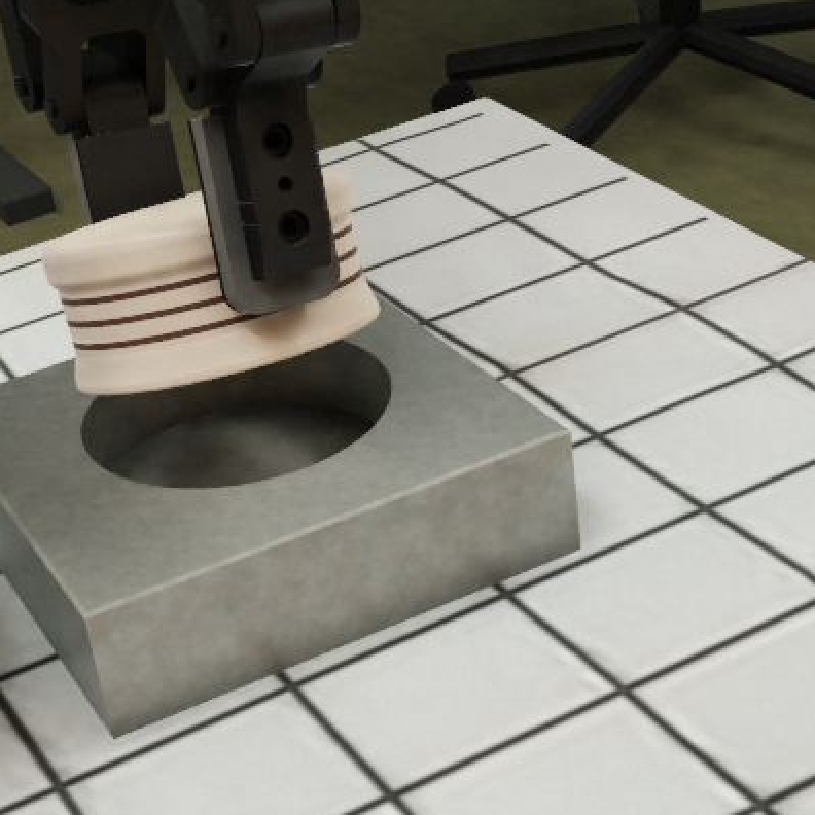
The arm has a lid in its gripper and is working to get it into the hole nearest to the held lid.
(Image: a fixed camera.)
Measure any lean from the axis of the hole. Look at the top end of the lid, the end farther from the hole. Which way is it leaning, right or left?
Left

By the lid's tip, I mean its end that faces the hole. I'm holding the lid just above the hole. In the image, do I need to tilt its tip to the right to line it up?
No

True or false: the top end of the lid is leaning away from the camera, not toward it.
True

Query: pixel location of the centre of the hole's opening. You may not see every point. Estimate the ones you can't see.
(235, 405)

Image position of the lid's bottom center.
(228, 349)

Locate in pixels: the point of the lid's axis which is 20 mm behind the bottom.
(204, 256)

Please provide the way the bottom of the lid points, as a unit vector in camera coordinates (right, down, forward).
[0.25, 0.95, 0.20]

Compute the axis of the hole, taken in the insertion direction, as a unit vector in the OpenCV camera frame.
[0.16, 0.86, 0.49]

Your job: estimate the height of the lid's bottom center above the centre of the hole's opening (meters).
0.013 m

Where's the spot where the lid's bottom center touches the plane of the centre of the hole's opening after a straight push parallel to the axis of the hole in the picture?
(238, 403)
